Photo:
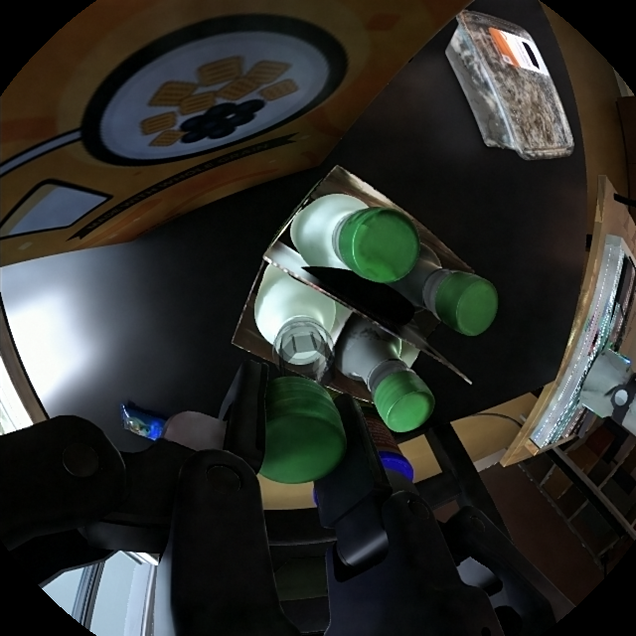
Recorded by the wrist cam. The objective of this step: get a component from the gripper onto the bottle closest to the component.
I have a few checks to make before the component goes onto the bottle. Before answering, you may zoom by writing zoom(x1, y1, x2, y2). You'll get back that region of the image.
zoom(200, 300, 390, 490)
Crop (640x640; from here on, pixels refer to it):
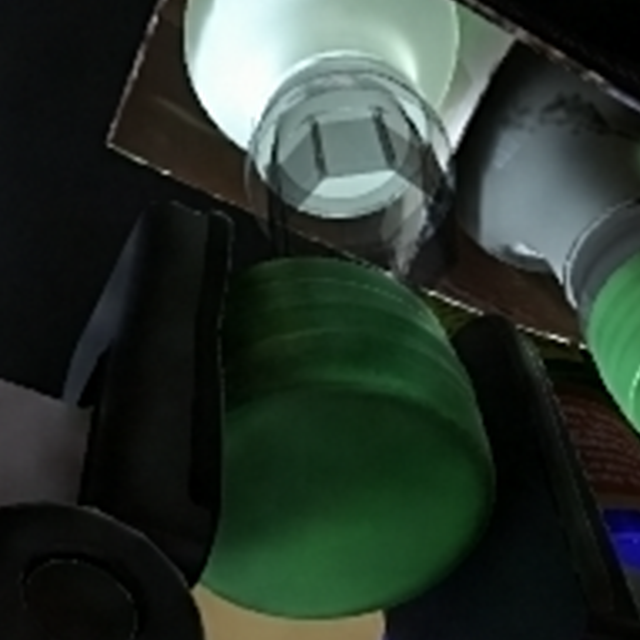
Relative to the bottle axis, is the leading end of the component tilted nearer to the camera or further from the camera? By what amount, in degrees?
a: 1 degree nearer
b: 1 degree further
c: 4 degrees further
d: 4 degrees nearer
c
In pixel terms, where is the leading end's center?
x=304, y=379
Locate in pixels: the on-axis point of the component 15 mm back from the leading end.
x=327, y=496
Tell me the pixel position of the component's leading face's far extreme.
x=326, y=484
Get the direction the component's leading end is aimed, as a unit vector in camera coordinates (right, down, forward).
[-0.19, -0.27, 0.94]
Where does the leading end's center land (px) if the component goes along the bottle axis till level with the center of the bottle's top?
x=292, y=251
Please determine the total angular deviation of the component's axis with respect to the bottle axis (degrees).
5 degrees
